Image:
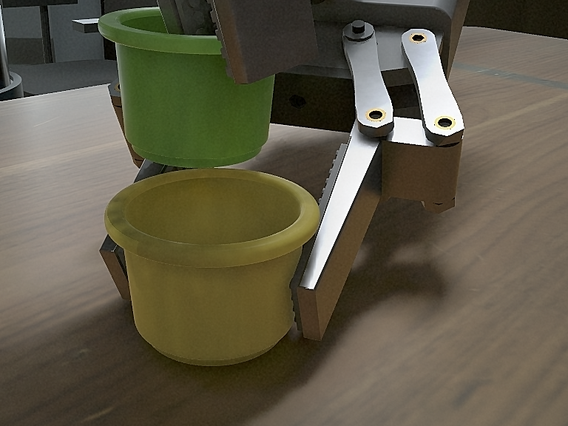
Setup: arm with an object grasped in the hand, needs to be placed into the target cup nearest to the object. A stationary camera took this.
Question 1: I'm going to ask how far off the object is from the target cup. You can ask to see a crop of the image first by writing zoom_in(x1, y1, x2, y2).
zoom_in(90, 10, 390, 310)
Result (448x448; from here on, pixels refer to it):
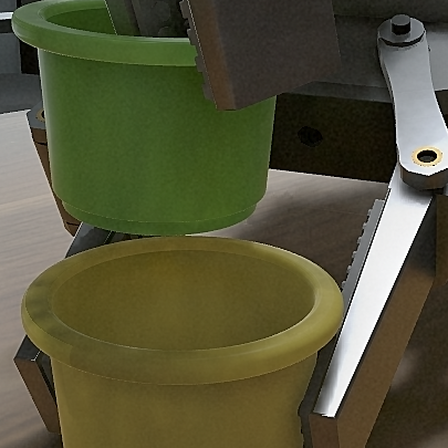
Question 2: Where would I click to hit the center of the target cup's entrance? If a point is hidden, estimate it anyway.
(184, 289)
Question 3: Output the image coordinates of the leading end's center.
(160, 201)
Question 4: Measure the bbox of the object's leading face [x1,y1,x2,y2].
[62, 172, 256, 236]
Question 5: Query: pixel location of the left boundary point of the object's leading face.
(62, 200)
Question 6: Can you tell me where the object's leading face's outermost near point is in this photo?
(160, 236)
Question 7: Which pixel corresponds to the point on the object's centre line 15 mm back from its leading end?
(160, 123)
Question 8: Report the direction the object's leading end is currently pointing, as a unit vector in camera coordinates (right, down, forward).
[-0.06, 0.91, 0.42]
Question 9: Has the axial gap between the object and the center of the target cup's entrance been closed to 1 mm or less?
no
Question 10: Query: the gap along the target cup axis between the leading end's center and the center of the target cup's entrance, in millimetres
8.5 mm
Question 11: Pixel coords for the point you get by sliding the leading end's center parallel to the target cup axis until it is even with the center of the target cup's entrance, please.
(161, 243)
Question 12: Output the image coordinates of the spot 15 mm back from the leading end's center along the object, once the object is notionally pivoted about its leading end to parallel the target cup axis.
(159, 123)
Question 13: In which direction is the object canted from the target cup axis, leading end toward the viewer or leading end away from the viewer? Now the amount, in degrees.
away, 1°
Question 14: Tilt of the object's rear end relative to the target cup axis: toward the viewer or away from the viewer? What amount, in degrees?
toward, 1°
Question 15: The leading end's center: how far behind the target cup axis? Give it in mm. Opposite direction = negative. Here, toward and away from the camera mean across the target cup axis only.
22.6
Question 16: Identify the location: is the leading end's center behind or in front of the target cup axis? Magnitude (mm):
behind, 22.6 mm
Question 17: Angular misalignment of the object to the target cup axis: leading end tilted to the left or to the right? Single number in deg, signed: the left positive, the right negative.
1
